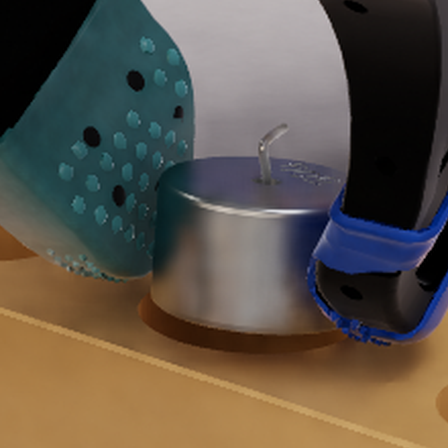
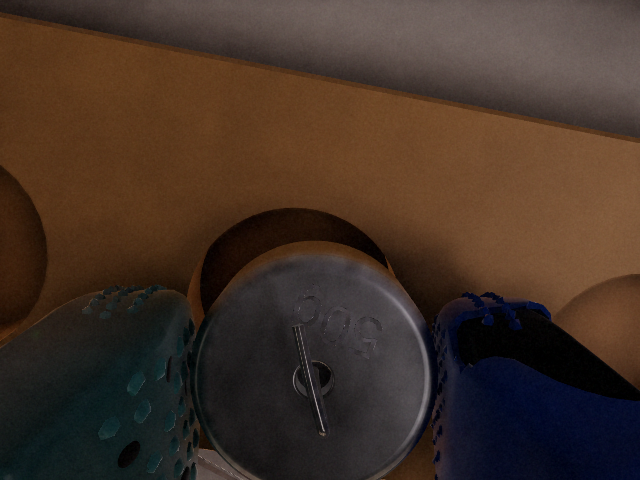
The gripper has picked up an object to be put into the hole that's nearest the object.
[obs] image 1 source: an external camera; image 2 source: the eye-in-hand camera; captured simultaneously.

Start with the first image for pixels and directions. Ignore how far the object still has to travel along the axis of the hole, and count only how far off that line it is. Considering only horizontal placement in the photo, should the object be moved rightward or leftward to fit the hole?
It should be moved leftward.

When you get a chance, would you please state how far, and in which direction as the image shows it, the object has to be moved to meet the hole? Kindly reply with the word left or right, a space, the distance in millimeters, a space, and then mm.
left 0.9 mm

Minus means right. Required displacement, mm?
0.9 mm

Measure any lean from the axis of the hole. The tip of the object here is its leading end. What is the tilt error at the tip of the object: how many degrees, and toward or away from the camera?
4.8° toward the camera

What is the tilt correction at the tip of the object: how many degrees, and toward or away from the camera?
4.8° away from the camera

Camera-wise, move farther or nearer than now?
Farther

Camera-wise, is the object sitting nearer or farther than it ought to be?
nearer

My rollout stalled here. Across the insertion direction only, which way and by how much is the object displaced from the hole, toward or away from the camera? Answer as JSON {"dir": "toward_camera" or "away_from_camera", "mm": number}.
{"dir": "toward_camera", "mm": 3.7}
